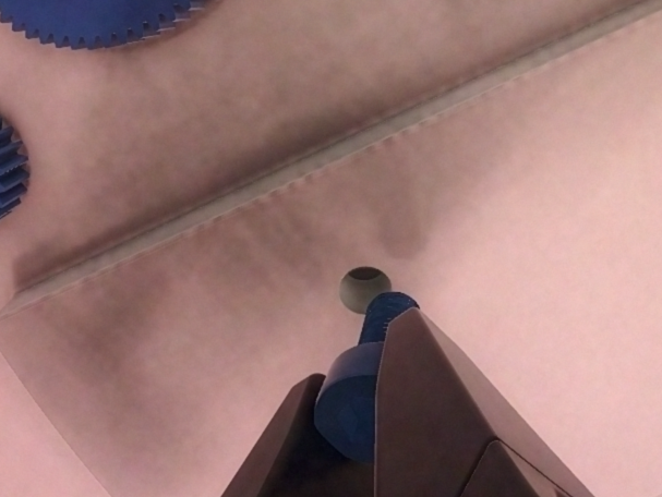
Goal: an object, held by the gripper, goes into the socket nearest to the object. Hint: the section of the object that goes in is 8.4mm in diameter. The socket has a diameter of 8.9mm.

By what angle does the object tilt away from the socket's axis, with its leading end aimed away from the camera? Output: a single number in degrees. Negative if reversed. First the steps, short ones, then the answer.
Leading end at (394, 314)
20 mm back along its center line: (380, 384)
If it were straight, that would be at (403, 389)
The difference has a component of 6.1 px towards the camera
At about 6.48 px/mm, that's 6.1 / 6.48 = 0.9 mm
Its tail end leans asin(0.9 / 20) = 3° that way, so its leading end points away from the camera
Final answer: +3
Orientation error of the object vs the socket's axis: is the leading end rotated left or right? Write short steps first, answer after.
Leading end at (394, 314)
20 mm back along its center line: (380, 384)
If it were straight, that would be at (403, 389)
The difference has a component of 23.3 px left
At about 8.15 px/mm, that's 23.3 / 8.15 = 2.9 mm
Its tail end leans asin(2.9 / 20) = 8° that way, so its leading end points right
Final answer: Right
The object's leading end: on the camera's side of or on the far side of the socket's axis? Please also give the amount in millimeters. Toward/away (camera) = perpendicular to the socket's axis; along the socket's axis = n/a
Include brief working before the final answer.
Leading end at (394, 314), socket at (365, 291)
Gap along the axis ≈ 11.8 mm
Pushed straight in, it lands at (389, 282)
Its miss has a component of 7.3 px towards the camera
Scale that way ≈ 5.25 px/mm
Offset = 7.3 / 5.25 = 1.4 mm
Final answer: 1.4 mm to the camera's side
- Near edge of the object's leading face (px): (392, 289)
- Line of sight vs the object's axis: 27°
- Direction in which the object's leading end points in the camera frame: [0.08, -0.15, 0.99]
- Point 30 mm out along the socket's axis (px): (370, 393)
